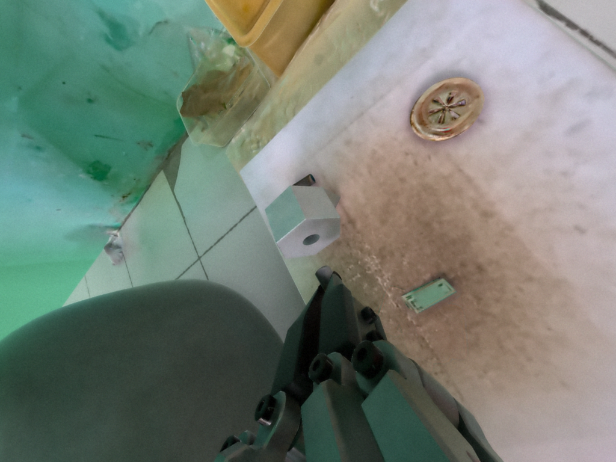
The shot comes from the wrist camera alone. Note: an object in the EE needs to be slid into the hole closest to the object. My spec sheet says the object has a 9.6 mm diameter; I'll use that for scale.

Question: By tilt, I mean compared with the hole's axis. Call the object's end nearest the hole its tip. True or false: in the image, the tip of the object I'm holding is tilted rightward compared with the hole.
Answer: False
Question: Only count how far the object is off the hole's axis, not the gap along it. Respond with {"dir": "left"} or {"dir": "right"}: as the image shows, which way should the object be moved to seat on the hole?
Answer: {"dir": "right"}
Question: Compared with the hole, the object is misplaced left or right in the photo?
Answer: Left
